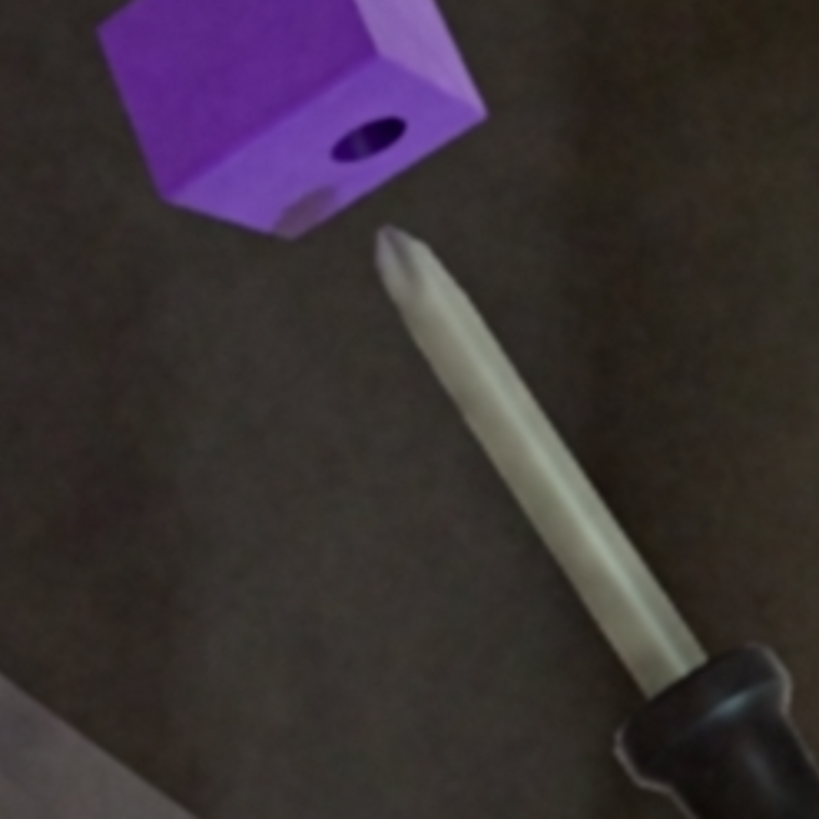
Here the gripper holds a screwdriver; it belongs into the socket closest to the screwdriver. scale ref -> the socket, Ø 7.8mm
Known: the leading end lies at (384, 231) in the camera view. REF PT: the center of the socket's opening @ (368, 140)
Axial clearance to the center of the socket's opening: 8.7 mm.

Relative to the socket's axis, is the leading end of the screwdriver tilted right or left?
Left

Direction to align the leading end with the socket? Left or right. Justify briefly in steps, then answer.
Leading end at (384, 231), socket at (368, 140)
Gap along the axis ≈ 8.7 mm
Pushed straight in, it lands at (349, 153)
Its miss has a component of 22.4 px left
Scale that way ≈ 10.7 px/mm
Offset = 22.4 / 10.7 = 2.1 mm
Answer: Right

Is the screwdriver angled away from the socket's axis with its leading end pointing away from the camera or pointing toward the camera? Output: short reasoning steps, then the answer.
If it were straight, the screwdriver would be seen about 69° from end-on
It's seen about 59° from end-on
Its back end leans 69 - 59 = 10° toward the camera, so its leading end points away from the camera
Answer: Away

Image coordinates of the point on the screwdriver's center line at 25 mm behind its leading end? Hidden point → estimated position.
(518, 438)

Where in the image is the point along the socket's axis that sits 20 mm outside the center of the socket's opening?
(451, 323)

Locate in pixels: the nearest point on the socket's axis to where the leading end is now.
(403, 218)

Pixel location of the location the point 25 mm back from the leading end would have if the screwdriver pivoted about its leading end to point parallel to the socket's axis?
(493, 469)
